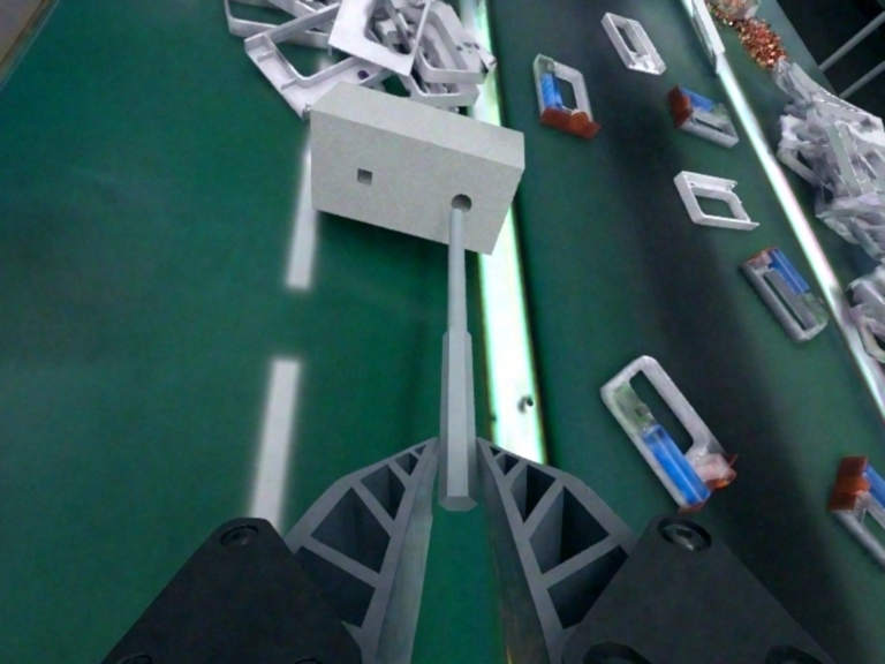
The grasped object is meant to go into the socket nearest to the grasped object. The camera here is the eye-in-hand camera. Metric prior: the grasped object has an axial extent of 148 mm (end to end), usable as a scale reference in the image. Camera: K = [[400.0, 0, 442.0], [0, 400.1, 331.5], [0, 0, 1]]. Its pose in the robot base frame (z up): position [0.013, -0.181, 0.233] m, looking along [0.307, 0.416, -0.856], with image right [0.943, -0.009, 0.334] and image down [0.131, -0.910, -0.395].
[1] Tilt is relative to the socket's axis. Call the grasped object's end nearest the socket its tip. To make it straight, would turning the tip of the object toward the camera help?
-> Yes
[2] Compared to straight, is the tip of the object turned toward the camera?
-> No
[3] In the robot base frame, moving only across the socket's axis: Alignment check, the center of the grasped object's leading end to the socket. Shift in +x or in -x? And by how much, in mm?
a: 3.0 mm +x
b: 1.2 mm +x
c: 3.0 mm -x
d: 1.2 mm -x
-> a
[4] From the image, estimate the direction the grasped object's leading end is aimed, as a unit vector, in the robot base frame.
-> [0.15, 0.93, -0.33]
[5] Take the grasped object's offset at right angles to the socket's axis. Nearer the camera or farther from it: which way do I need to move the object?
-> Farther from it.
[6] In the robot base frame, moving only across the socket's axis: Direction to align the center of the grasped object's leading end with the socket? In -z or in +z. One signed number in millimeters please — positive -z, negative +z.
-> 8.0
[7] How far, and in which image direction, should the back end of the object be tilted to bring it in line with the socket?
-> 6° to the left
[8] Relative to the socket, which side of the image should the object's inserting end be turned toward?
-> Right
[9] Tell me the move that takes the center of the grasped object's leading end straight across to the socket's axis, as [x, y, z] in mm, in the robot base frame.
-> [3.0, -3.2, -8.0]
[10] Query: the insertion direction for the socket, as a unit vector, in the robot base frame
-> [0.24, 0.93, -0.28]
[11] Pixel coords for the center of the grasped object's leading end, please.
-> [456, 214]
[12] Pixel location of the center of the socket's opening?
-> [461, 203]
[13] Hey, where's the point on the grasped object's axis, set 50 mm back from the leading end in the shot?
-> [456, 272]
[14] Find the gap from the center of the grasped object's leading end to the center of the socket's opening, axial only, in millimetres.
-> 29.4 mm
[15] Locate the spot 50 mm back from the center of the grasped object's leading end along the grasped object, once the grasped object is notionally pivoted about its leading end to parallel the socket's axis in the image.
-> [443, 273]
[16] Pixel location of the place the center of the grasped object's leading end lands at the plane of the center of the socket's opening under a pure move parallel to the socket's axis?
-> [461, 188]
